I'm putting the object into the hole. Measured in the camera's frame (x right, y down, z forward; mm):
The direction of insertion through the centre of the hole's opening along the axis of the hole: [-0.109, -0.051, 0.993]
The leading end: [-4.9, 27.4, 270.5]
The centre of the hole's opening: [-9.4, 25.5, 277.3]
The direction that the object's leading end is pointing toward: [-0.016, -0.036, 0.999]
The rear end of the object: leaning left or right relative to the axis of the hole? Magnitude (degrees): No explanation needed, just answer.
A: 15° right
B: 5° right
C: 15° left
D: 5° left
D
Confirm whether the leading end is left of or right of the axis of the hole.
right
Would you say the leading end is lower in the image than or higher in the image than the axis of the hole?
lower
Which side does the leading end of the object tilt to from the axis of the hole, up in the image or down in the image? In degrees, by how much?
down, 1°
